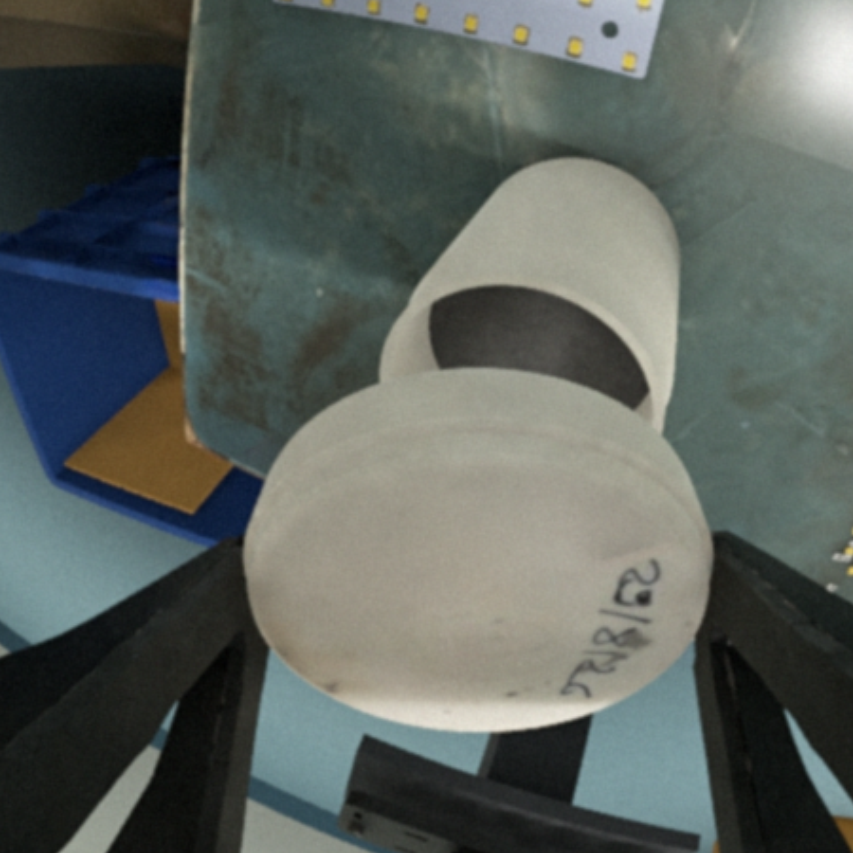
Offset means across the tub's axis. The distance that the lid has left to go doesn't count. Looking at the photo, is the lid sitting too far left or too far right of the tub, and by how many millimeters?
Too far right, 2.6 mm
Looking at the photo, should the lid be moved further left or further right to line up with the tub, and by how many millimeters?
Further left, 2.6 mm
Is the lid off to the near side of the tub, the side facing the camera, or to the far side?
near
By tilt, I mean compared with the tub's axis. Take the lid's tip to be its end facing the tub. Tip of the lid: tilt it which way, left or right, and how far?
15° to the right
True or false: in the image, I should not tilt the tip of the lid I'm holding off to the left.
True
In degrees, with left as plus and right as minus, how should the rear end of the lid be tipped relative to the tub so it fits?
+15°
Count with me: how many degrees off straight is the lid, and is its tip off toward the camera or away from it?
4 degrees, away from the camera.
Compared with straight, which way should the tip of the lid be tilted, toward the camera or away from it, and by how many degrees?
Toward the camera, 4°
